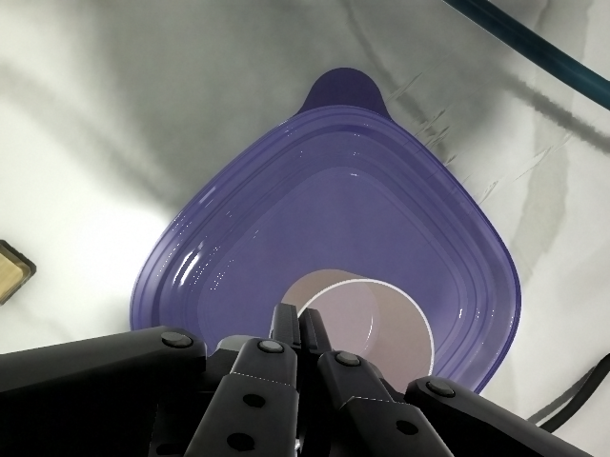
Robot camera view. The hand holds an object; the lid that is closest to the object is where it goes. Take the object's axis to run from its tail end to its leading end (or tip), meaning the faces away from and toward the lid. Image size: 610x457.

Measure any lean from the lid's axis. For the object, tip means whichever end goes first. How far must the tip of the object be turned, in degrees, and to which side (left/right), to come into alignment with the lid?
2 degrees, left
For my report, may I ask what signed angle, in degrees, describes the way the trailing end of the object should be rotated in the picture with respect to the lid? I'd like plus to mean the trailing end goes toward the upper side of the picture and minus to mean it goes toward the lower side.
-2°
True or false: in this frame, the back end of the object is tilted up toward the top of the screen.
True
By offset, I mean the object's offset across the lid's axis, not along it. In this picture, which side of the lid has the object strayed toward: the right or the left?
It has strayed toward the left.
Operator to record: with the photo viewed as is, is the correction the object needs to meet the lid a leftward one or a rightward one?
Rightward
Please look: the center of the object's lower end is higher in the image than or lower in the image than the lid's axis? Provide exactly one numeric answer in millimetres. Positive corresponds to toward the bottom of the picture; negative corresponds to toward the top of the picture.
-1
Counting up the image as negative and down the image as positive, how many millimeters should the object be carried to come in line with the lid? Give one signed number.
+1 mm
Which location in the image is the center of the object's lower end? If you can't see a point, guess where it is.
[327, 320]
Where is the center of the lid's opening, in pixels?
[346, 312]
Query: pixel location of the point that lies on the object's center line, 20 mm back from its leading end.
[339, 332]
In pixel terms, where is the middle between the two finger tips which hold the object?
[291, 334]
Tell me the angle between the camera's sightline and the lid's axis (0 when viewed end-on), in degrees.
22
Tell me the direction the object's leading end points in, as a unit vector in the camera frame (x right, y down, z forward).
[-0.16, -0.01, 0.99]
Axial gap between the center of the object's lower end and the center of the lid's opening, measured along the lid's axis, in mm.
15 mm
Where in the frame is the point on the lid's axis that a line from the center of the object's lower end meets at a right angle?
[356, 321]
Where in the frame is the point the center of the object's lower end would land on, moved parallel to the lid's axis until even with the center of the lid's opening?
[319, 311]
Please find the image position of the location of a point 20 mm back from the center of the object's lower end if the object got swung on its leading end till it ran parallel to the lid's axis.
[340, 334]
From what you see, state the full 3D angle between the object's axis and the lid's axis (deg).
3
